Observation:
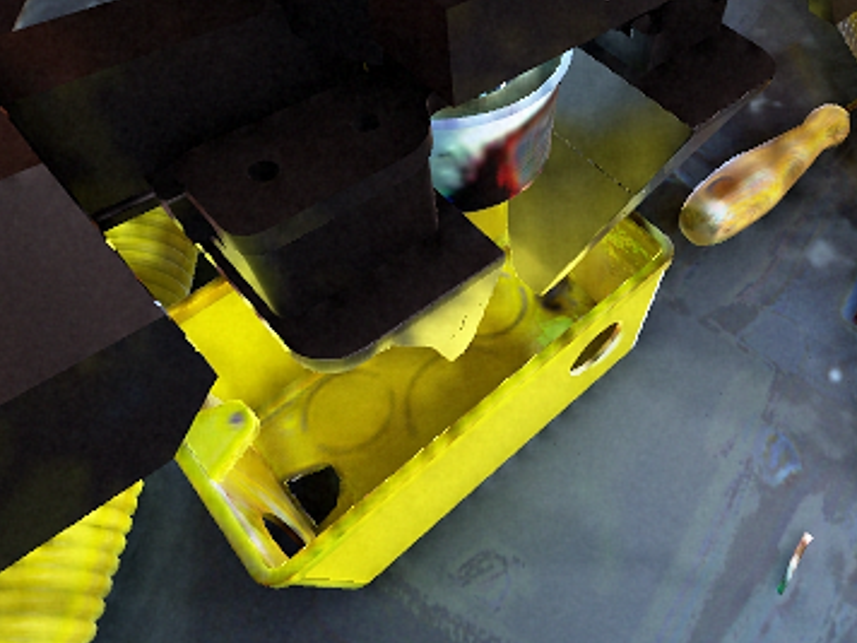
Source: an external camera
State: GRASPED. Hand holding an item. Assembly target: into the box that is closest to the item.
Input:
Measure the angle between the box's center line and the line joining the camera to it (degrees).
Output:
36°

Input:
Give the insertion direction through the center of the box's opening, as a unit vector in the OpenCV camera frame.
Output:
[-0.03, 0.51, 0.86]

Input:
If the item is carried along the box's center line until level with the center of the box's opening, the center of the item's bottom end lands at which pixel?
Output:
(474, 237)

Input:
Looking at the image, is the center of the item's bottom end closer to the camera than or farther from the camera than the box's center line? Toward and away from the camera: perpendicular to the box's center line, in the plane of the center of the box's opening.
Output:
Farther

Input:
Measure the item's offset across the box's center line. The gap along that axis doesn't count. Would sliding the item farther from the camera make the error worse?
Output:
Yes

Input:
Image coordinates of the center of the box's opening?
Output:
(413, 293)

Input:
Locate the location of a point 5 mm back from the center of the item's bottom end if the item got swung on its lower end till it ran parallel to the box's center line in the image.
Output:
(448, 114)

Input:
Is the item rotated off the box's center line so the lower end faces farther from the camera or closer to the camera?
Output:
Farther

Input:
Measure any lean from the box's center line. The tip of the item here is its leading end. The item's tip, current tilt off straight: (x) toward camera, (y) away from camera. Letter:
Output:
y

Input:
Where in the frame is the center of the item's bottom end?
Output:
(453, 134)

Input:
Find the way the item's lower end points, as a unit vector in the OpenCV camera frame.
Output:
[-0.04, 0.46, 0.89]

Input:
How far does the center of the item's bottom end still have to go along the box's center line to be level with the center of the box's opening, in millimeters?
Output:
31.8 mm

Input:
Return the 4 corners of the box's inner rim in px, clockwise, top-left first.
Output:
(118, 348), (501, 114), (670, 245), (273, 572)
